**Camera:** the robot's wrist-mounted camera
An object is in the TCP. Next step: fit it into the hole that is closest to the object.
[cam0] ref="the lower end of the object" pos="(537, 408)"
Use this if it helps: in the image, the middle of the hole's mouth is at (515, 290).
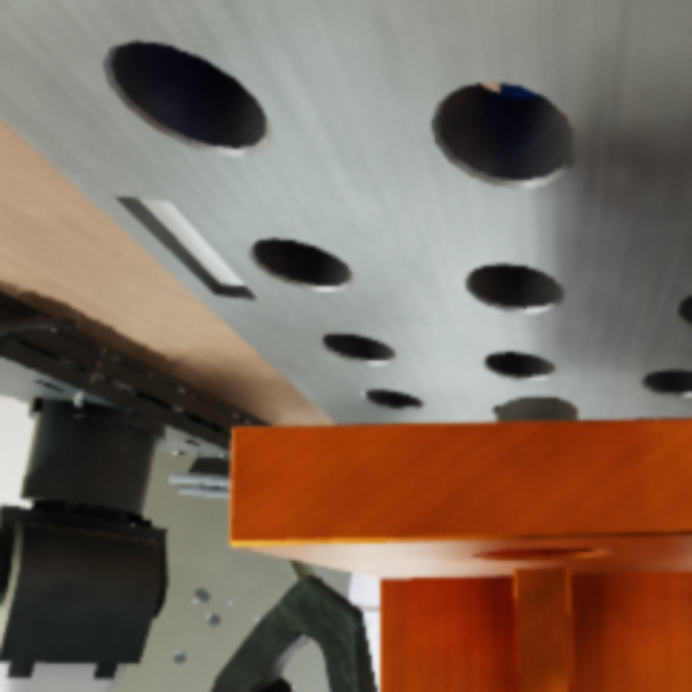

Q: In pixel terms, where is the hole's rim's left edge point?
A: (468, 283)

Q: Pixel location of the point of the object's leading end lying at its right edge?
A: (578, 408)

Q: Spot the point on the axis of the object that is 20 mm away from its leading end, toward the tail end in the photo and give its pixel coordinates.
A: (541, 572)

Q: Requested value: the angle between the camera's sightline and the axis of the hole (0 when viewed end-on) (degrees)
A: 64°

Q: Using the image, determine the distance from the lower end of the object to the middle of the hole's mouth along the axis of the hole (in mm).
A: 11.4 mm

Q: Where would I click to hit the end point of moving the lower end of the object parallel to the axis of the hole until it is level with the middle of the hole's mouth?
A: (546, 318)

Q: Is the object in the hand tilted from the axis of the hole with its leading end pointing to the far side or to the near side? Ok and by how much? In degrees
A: Far side, 1°

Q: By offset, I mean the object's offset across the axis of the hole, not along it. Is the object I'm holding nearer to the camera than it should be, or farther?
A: It's farther than it should be.

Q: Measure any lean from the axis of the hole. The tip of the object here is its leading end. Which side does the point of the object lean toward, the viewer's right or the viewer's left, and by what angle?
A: The viewer's left, 7°

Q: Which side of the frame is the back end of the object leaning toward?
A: Right

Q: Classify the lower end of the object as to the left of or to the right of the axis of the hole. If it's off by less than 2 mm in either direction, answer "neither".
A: Right
